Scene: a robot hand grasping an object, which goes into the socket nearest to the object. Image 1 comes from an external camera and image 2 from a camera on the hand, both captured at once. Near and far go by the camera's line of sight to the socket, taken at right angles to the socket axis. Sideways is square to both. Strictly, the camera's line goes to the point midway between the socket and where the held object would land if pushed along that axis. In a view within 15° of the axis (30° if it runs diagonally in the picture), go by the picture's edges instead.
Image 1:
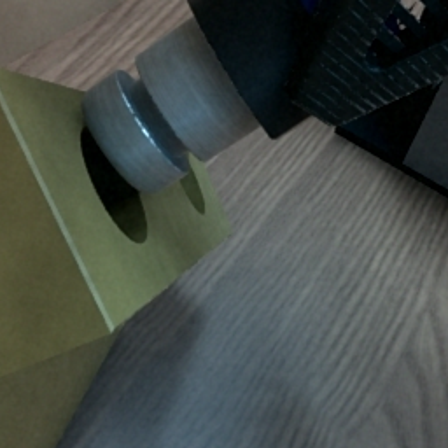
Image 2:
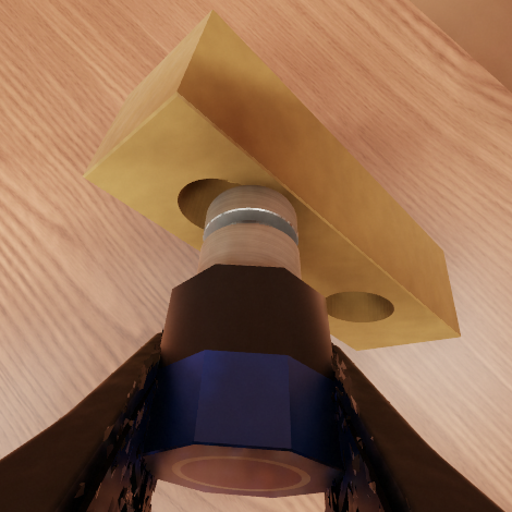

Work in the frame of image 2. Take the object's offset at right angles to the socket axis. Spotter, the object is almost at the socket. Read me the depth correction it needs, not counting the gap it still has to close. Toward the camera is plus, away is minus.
-3.0 mm

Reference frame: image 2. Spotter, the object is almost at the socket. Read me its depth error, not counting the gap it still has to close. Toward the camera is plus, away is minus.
+3.0 mm

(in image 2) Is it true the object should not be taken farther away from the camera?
No

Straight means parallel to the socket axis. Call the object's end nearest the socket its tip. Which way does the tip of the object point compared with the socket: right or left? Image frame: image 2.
Left

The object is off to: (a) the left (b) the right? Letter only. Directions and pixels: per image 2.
b

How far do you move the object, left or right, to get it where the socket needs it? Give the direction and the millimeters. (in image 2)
9.1 mm left

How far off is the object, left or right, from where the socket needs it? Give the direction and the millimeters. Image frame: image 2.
9.1 mm right

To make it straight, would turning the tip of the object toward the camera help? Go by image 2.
Yes
